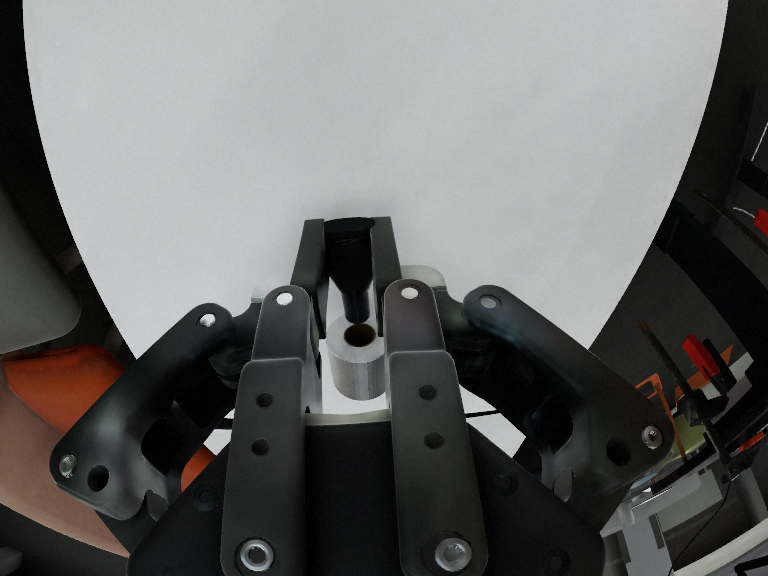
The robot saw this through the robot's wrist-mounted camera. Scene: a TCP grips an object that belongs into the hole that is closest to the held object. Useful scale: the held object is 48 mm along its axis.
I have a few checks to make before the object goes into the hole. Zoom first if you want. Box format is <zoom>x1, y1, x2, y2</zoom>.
<zoom>280, 220, 450, 390</zoom>
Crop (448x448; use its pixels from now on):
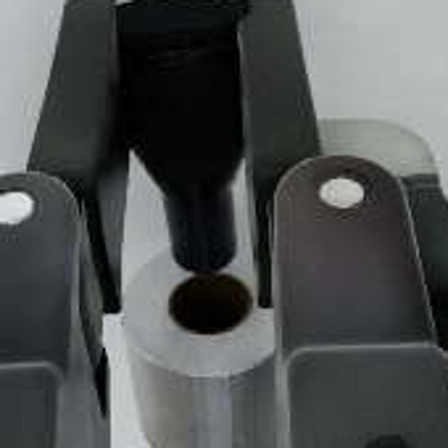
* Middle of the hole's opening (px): (209, 302)
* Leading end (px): (204, 249)
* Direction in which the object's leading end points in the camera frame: [0.02, 0.68, 0.73]
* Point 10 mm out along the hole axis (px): (207, 261)
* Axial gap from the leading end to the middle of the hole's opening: 10.2 mm
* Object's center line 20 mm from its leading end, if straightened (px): (198, 152)
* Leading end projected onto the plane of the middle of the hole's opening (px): (207, 291)

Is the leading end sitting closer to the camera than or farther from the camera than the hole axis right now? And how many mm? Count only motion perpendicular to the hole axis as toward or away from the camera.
2.5 mm farther

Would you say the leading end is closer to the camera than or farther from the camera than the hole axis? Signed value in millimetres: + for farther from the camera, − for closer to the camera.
2.5

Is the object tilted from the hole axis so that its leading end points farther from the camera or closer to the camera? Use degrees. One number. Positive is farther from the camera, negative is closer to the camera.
6

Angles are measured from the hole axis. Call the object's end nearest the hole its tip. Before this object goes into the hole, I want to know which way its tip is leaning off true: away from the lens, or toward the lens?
Away from the lens

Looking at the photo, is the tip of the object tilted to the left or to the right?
To the right.

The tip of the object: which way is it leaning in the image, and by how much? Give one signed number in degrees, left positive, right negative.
-2°
